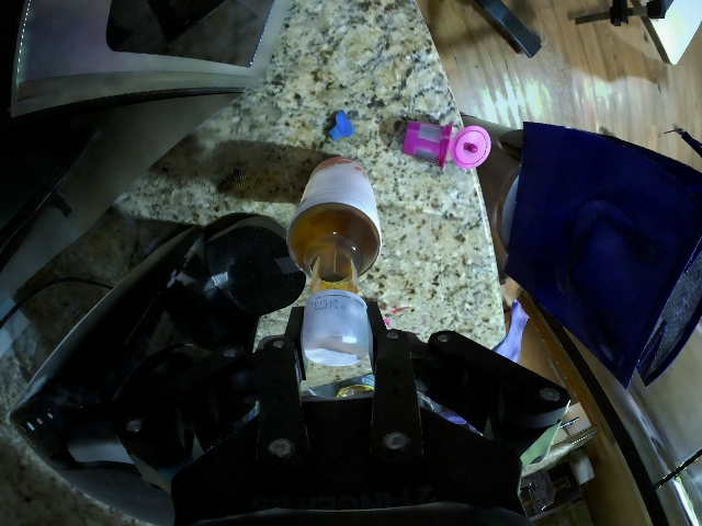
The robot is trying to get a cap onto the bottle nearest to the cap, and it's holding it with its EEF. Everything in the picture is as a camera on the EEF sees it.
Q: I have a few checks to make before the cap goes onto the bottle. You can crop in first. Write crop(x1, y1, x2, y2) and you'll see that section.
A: crop(260, 250, 420, 410)
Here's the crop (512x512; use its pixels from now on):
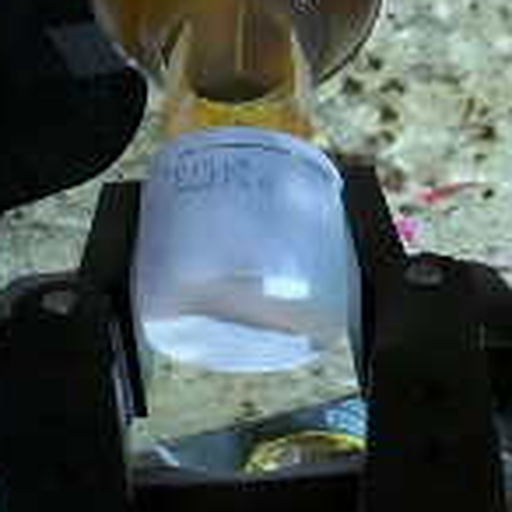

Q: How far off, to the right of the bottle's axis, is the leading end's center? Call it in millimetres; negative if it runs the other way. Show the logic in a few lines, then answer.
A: Leading end at (242, 188), bottle at (235, 134)
Gap along the axis ≈ 15.9 mm
Pushed straight on, it lands at (244, 127)
Its miss has a component of 8.9 px to the right
Scale that way ≈ 6.04 px/mm
Offset = 8.9 / 6.04 = 1.5 mm
Answer: +1.5

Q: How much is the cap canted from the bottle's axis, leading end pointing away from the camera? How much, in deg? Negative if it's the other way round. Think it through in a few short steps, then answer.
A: Leading end at (242, 188)
20 mm back along its center line: (238, 303)
If it were straight, that would be at (238, 280)
The difference has a component of 26.6 px further from the camera
At about 5.03 px/mm, that's 26.6 / 5.03 = 5.3 mm
Its back end leans asin(5.3 / 20) = 15° that way, so its leading end points nearer to the camera
Answer: -15

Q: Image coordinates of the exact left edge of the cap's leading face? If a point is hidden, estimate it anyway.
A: (141, 183)

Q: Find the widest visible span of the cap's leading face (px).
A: 198 px

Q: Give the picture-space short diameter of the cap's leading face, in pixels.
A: 117 px

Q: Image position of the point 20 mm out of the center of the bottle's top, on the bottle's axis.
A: (231, 213)

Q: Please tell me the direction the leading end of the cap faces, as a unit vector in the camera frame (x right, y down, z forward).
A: [-0.01, -0.72, 0.69]
